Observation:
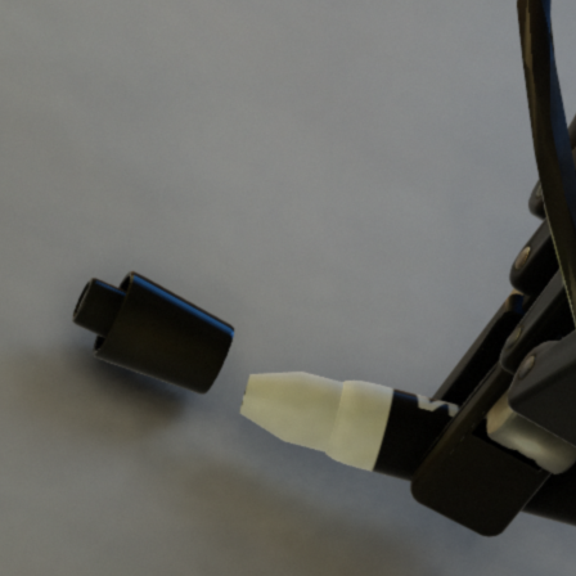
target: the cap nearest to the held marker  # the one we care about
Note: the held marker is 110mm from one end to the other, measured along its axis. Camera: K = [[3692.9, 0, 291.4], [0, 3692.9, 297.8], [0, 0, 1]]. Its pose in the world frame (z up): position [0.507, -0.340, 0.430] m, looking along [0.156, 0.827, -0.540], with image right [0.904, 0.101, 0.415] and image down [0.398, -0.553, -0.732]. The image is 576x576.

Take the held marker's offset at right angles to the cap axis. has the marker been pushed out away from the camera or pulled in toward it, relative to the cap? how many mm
pulled in toward the camera, 7 mm
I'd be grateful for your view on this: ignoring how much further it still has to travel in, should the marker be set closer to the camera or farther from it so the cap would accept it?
farther
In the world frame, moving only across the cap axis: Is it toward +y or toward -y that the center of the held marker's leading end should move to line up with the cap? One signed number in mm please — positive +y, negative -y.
8
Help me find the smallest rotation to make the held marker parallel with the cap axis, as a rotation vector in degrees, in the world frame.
[0, 12, 1]
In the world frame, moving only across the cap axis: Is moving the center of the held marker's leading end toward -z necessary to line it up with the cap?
yes
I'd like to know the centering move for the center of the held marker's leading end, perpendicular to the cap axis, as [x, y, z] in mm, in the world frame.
[0.0, 8.1, -0.9]
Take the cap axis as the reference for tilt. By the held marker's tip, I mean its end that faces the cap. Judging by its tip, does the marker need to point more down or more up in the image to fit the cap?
up
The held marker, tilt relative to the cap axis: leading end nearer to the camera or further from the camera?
further
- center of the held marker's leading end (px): [244, 393]
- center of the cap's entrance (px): [217, 360]
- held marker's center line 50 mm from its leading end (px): [484, 457]
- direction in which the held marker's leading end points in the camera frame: [-0.97, -0.26, -0.03]
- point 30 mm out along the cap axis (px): [349, 420]
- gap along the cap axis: 7 mm
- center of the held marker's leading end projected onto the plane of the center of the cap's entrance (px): [214, 379]
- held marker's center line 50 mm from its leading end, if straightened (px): [466, 493]
